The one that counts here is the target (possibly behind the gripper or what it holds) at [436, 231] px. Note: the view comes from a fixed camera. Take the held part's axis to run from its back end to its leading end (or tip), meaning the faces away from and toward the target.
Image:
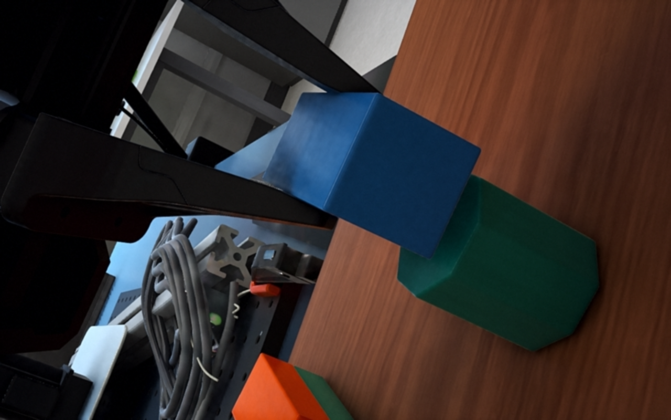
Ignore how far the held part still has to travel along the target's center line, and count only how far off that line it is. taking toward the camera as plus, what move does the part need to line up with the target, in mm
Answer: +4 mm
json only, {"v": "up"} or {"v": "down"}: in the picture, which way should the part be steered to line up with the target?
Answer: {"v": "down"}
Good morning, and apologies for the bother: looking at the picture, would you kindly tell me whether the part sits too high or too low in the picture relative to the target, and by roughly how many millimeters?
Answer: Too high, by 6 mm
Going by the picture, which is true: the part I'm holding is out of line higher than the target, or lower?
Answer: higher
